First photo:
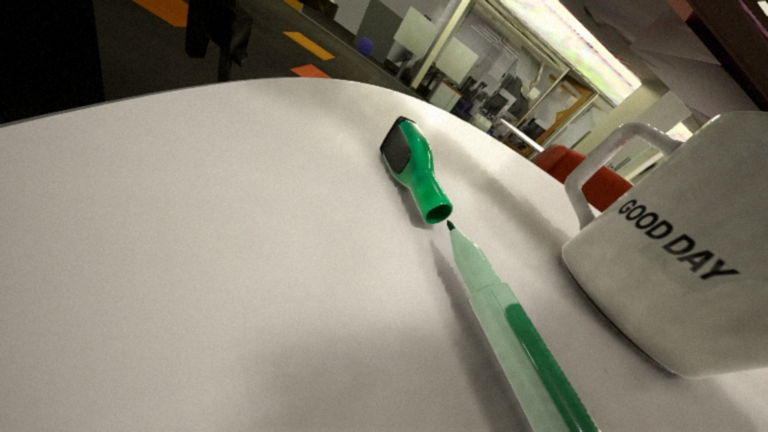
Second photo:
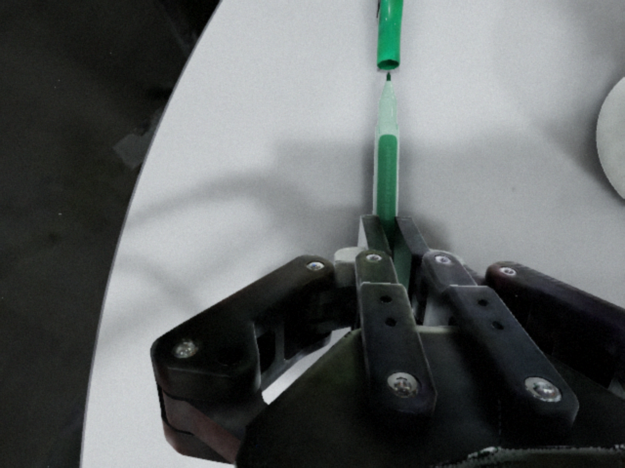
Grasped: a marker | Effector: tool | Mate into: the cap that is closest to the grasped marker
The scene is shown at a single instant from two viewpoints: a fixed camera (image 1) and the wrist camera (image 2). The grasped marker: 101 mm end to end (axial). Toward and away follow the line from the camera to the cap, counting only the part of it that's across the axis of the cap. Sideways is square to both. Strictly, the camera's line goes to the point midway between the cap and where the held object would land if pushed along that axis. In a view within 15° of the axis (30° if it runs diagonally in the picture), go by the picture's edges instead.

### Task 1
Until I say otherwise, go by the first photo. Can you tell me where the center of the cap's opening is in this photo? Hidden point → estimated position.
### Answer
[438, 214]
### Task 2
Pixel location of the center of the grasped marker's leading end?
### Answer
[446, 219]
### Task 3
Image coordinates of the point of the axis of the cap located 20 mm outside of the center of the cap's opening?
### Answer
[467, 267]
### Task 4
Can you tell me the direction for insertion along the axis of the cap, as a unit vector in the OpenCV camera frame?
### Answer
[-0.26, -0.74, 0.61]
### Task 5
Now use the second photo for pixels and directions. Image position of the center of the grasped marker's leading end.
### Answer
[388, 71]
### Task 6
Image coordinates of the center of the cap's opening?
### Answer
[388, 64]
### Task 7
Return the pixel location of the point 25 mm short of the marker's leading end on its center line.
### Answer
[387, 126]
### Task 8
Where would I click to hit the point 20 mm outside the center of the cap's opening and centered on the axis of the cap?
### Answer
[387, 108]
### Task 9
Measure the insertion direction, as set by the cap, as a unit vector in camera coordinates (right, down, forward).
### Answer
[0.02, -1.00, 0.07]
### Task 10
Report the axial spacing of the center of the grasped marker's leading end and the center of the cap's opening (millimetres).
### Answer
3.8
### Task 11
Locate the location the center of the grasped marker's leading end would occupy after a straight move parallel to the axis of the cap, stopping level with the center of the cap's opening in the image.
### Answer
[388, 62]
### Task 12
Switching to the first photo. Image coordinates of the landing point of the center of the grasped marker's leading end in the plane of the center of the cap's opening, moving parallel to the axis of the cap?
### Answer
[441, 210]
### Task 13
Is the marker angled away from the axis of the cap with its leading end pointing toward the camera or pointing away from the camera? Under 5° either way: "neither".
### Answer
neither
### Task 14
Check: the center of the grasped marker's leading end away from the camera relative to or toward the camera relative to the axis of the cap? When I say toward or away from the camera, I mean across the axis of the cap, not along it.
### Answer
toward
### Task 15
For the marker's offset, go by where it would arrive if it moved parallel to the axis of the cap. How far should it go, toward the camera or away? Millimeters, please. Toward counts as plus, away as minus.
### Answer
-1.1 mm
